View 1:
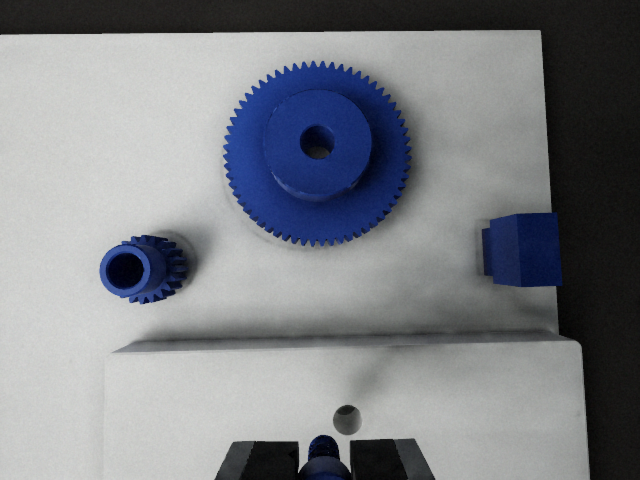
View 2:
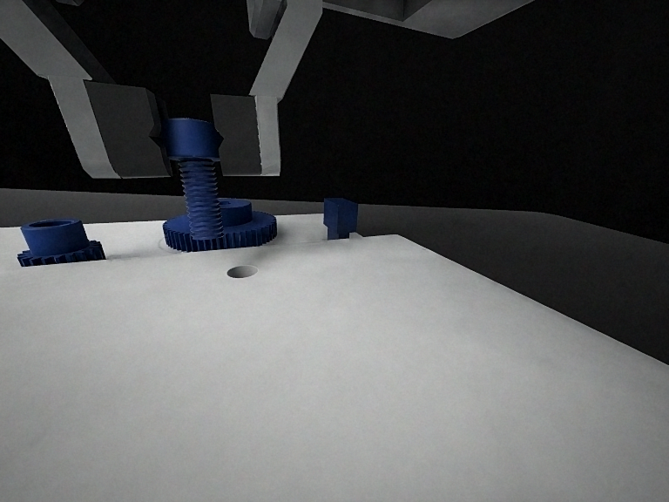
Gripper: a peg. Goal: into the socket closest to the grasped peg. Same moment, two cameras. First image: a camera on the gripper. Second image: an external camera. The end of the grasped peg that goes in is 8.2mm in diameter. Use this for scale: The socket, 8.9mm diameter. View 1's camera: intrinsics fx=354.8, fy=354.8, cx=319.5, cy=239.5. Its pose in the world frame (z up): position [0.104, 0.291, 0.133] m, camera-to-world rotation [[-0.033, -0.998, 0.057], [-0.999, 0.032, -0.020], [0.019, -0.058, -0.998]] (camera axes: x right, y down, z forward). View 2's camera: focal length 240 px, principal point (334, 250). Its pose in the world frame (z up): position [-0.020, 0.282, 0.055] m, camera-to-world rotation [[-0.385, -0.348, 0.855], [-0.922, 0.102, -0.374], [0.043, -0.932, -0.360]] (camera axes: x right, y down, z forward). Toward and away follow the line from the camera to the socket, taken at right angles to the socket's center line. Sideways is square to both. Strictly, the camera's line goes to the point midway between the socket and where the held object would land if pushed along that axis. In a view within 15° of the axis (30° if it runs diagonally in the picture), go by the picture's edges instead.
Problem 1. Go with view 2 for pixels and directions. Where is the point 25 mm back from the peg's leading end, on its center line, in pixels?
(193, 139)
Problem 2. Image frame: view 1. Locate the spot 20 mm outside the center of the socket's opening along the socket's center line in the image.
(355, 455)
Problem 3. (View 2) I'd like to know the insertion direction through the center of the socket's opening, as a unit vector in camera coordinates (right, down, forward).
[-0.04, 0.93, 0.36]
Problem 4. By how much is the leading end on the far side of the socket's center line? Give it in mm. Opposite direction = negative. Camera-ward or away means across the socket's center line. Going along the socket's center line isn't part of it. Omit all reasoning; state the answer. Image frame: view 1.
+1.3
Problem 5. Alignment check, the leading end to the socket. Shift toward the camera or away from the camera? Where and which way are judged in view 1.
toward
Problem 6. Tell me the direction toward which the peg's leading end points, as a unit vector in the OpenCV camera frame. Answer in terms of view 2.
[0.02, 0.97, 0.25]
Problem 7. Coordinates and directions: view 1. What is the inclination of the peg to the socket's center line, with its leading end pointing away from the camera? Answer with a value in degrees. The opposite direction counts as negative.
+7.4
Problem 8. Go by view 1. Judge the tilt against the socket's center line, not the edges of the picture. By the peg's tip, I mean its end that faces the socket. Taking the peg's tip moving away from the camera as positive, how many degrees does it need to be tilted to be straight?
-7.4°
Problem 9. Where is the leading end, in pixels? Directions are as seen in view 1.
(323, 450)
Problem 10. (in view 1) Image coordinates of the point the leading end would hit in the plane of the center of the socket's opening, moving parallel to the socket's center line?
(322, 428)
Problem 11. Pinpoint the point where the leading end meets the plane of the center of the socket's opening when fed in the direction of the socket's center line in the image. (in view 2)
(214, 277)
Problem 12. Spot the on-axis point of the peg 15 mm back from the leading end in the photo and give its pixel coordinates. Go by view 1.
(324, 475)
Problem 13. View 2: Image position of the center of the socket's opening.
(242, 271)
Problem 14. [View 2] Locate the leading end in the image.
(208, 236)
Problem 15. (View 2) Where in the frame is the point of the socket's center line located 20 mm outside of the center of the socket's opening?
(236, 208)
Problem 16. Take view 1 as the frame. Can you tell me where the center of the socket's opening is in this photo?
(347, 420)
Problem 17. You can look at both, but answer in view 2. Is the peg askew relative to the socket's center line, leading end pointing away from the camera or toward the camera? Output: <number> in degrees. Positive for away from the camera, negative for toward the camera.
-7.4
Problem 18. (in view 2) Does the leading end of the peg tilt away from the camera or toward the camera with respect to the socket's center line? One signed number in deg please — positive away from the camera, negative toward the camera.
-7.4
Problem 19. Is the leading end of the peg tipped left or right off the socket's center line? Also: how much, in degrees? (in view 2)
right, 0.5°
